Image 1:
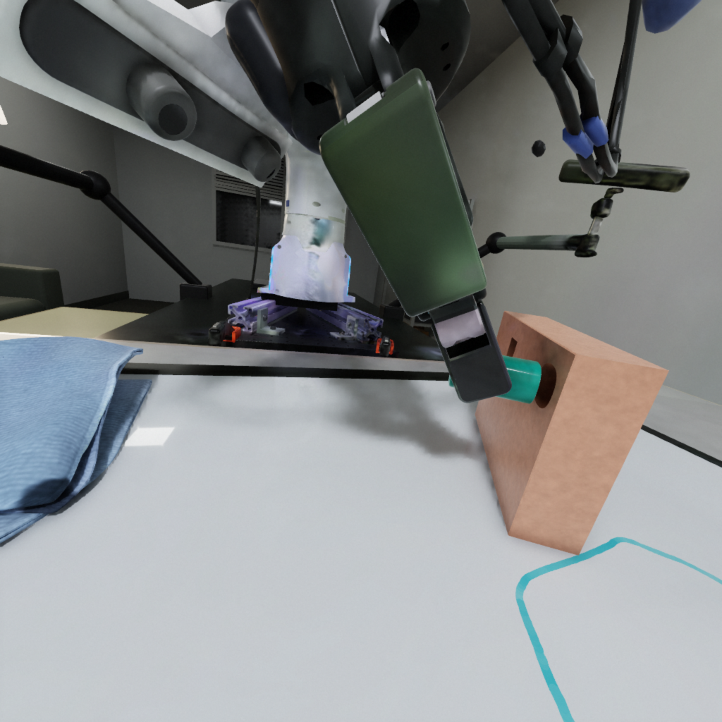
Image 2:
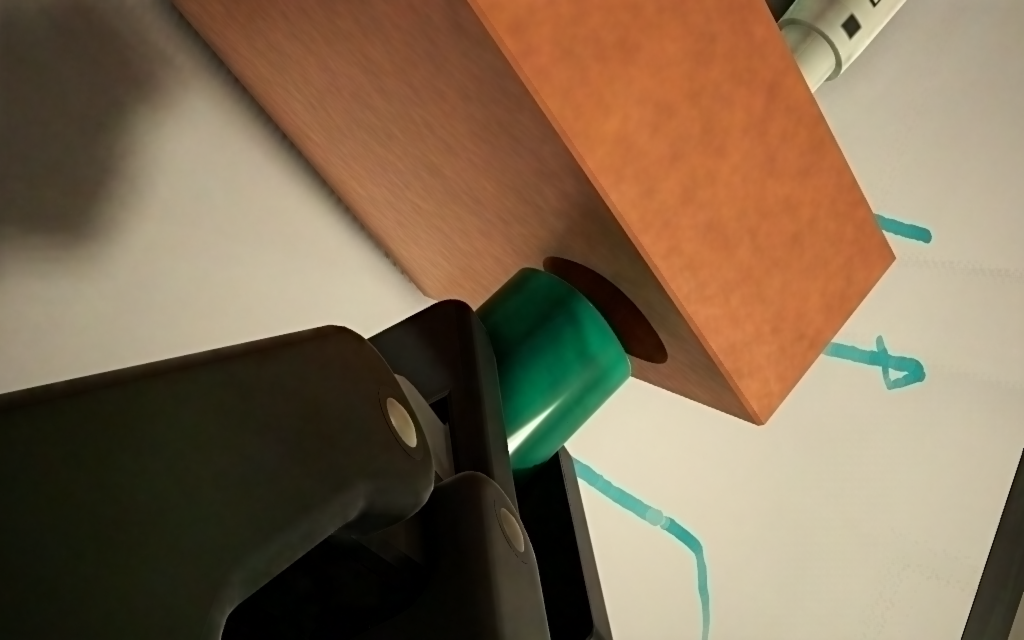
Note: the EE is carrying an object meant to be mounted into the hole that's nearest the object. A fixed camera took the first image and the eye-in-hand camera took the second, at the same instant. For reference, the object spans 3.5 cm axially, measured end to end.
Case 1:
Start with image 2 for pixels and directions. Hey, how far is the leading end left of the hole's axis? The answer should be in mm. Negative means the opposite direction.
1.8
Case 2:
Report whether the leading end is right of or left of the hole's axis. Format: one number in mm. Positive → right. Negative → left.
-1.8
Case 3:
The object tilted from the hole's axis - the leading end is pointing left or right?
right
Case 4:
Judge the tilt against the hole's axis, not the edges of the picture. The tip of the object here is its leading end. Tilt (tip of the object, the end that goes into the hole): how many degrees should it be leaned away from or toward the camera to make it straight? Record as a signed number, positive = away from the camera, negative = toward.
-1.9°
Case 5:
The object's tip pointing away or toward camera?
away
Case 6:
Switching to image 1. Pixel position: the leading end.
[533, 382]
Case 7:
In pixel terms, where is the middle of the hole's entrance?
[544, 385]
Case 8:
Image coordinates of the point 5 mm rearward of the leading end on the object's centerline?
[520, 380]
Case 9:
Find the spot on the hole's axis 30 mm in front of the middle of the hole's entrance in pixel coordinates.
[472, 371]
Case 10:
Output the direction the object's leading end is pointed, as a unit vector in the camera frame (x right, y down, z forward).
[0.95, 0.20, -0.26]
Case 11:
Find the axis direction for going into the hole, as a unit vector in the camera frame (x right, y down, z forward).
[0.97, 0.19, -0.18]
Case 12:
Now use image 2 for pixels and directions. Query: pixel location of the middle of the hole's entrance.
[603, 310]
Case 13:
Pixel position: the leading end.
[575, 322]
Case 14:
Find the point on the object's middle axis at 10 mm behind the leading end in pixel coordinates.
[520, 375]
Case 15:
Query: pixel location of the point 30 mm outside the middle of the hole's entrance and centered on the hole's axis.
[448, 488]
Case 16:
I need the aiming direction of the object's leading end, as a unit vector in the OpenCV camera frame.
[0.70, -0.66, 0.28]
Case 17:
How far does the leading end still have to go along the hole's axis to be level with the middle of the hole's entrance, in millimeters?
3.9 mm
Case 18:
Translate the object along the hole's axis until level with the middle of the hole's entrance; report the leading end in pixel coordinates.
[594, 299]
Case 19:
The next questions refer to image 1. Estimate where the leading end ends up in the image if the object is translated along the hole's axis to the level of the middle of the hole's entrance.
[542, 384]
